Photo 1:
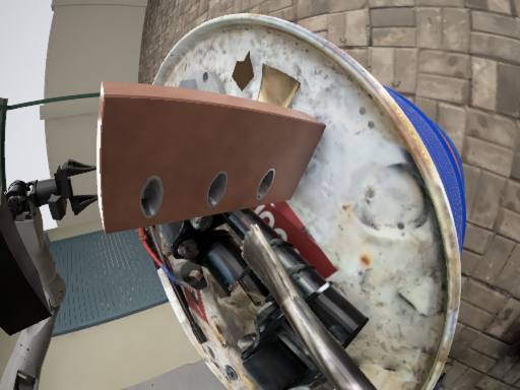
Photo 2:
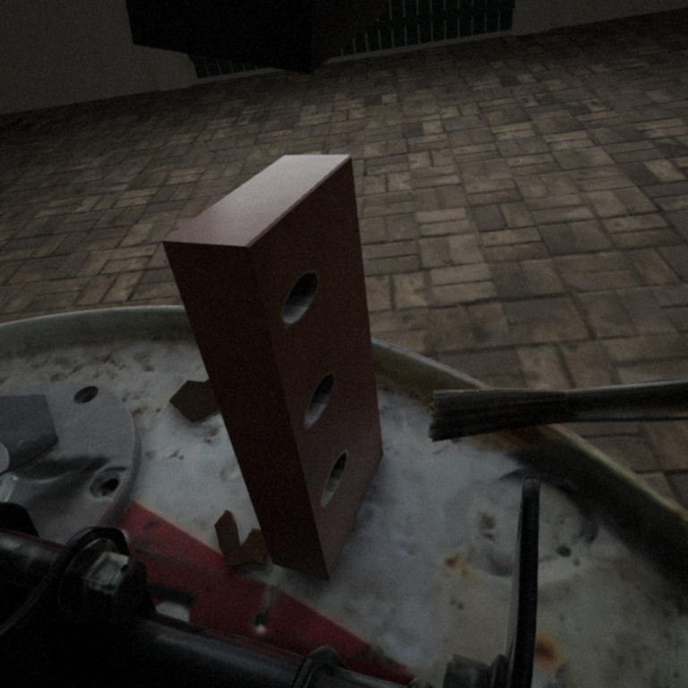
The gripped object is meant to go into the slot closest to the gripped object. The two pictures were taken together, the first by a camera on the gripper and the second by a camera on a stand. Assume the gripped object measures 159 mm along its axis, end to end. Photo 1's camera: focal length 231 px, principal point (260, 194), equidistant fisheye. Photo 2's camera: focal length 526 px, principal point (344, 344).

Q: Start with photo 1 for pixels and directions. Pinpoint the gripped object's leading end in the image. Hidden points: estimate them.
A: (248, 239)
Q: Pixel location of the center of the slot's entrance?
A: (216, 190)
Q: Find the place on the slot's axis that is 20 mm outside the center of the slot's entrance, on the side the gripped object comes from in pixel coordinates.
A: (240, 218)
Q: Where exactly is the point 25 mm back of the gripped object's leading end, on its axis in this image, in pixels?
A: (281, 289)
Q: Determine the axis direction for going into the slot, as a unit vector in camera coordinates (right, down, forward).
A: [-0.60, -0.59, 0.55]
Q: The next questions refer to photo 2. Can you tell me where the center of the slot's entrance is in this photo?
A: (320, 398)
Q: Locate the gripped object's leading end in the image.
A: (429, 415)
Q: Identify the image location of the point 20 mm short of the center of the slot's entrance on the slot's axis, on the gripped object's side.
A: (391, 411)
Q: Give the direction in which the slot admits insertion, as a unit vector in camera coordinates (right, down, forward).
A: [-0.92, -0.13, 0.36]
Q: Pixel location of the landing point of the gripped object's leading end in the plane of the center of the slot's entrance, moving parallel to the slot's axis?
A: (316, 394)
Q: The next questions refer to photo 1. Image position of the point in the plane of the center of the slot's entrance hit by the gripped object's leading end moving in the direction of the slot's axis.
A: (211, 193)
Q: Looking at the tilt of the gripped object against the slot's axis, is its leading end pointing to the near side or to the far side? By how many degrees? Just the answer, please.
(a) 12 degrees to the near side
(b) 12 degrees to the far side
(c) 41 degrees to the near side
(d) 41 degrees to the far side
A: b
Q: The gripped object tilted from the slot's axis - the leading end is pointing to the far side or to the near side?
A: far side
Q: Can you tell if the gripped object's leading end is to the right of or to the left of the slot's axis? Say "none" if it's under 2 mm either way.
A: left
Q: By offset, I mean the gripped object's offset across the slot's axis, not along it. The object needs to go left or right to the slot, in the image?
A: Right
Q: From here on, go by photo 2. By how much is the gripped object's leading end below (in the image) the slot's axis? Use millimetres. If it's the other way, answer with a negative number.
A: -0.7
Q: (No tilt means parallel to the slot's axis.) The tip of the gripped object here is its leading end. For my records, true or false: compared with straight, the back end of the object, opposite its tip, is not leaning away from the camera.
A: True
